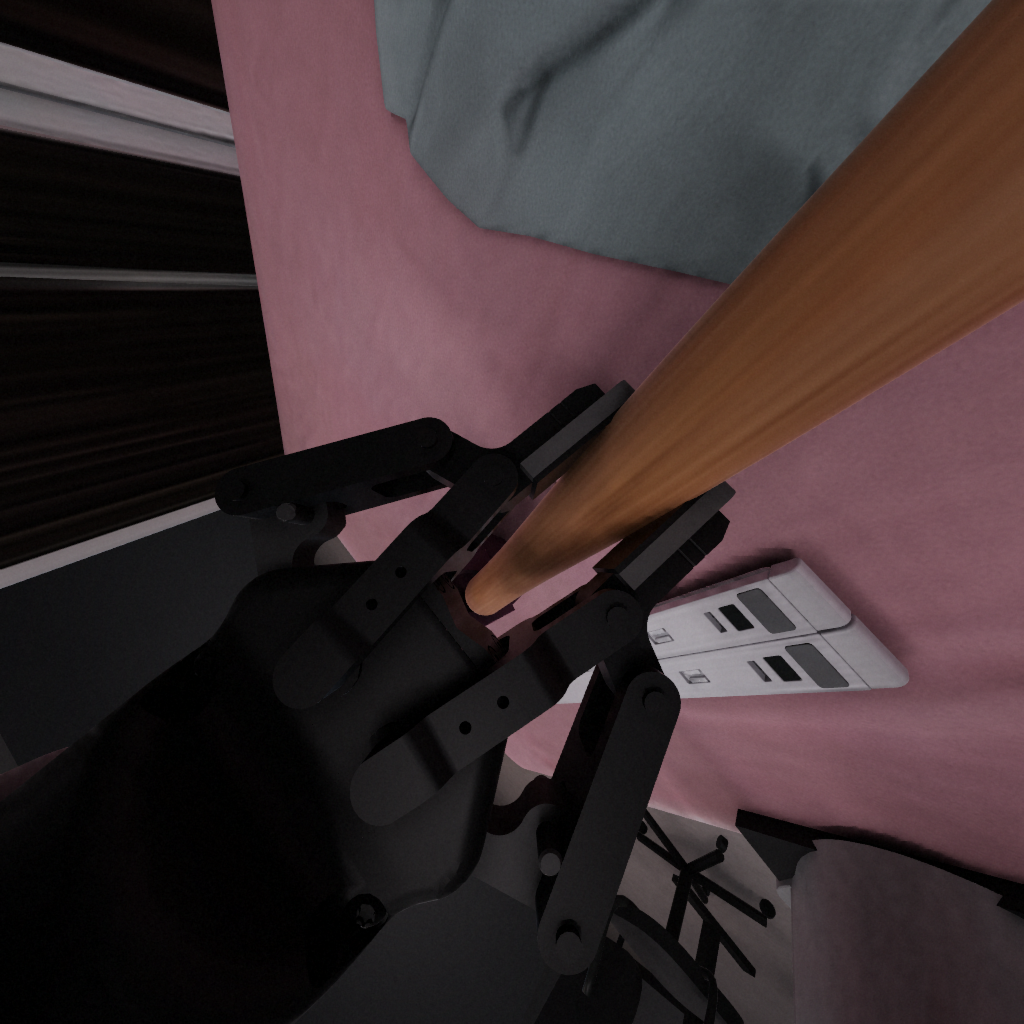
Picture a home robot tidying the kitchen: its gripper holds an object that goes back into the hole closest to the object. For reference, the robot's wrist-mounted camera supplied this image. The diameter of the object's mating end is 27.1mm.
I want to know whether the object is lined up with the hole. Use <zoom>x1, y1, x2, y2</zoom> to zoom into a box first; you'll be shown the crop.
<zoom>420, 520, 560, 660</zoom>
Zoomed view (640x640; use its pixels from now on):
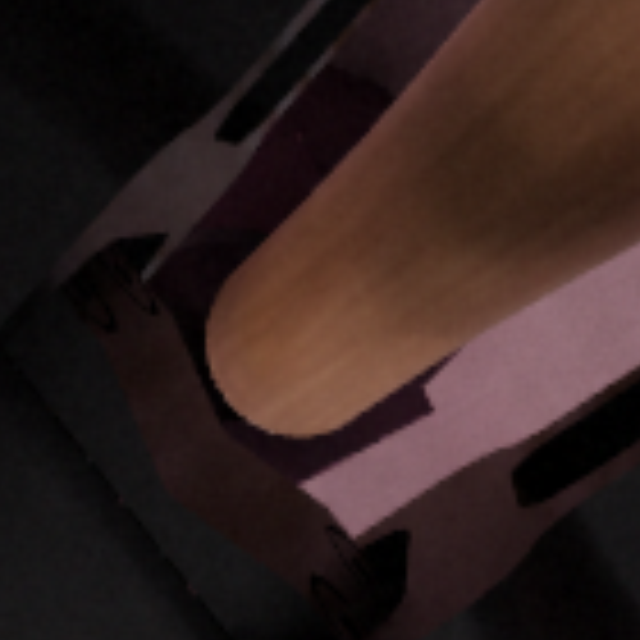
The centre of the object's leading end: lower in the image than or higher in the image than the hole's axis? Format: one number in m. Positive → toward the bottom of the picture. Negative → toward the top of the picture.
0.003
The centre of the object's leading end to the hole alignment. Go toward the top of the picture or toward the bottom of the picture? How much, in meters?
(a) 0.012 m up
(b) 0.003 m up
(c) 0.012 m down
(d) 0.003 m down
b
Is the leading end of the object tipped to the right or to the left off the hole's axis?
Left
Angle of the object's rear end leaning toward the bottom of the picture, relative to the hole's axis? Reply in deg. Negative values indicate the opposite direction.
-5
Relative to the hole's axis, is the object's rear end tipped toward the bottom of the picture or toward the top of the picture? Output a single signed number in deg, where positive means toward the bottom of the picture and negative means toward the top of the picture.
-5
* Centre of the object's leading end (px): x=293, y=343
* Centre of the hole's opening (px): x=229, y=321
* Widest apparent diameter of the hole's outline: 196 px
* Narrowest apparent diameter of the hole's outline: 191 px
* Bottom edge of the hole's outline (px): x=224, y=421
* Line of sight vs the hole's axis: 13°
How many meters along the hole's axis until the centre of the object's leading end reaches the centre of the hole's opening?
Unclear from nearly end-on: about 0.000 to 0.016 m. A side view would help.
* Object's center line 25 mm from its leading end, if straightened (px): x=331, y=315
